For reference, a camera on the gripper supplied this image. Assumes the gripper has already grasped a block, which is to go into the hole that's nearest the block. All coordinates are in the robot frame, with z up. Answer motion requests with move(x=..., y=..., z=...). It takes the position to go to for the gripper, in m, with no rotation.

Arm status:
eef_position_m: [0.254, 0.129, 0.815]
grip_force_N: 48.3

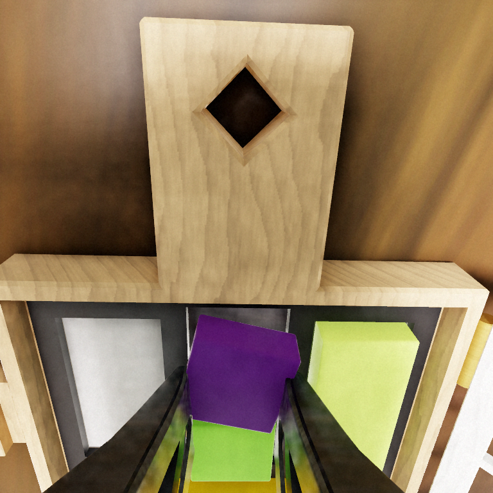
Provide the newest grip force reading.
48.3 N

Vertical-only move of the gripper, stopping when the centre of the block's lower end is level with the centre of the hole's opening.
move(x=0.254, y=0.129, z=0.810)
